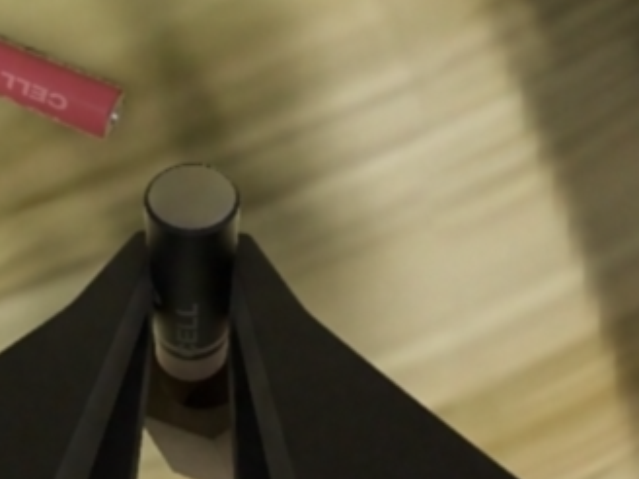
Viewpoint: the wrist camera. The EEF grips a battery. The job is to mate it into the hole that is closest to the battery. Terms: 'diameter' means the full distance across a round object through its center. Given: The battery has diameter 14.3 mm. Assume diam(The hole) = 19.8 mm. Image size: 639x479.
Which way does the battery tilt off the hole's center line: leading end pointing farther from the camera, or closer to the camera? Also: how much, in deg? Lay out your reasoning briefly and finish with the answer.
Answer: Leading end at (191, 353)
50 mm back along its center line: (192, 196)
If it were straight, that would be at (127, 184)
The difference has a component of 27.8 px closer to the camera
At about 4.47 px/mm, that's 27.8 / 4.47 = 6.2 mm
Its rear end leans asin(6.2 / 50) = 7° that way, so its leading end points farther from the camera
Final answer: 7° farther
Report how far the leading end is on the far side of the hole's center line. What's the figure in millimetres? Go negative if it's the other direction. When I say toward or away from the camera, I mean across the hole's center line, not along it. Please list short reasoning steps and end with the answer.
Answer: Leading end at (191, 353), hole at (206, 366)
Gap along the axis ≈ 0.8 mm
Pushed straight in, it lands at (192, 355)
Its miss has a component of 15.5 px farther from the camera
Scale that way ≈ 4.0 px/mm
Offset = 15.5 / 4.0 = 3.9 mm
Final answer: +3.9
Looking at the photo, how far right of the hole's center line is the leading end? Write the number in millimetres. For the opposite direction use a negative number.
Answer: -1.8
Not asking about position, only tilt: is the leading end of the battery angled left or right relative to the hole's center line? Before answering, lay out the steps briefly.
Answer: Leading end at (191, 353)
50 mm back along its center line: (192, 196)
If it were straight, that would be at (127, 184)
The difference has a component of 56.1 px right
At about 6.61 px/mm, that's 56.1 / 6.61 = 8.5 mm
Its rear end leans asin(8.5 / 50) = 10° that way, so its leading end points left
Final answer: left
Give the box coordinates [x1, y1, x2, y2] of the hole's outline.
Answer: [159, 327, 254, 409]
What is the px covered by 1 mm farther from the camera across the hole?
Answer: 4.1
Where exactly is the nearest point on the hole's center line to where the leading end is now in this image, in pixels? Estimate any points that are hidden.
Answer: (205, 364)
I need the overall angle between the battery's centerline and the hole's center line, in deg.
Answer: 12
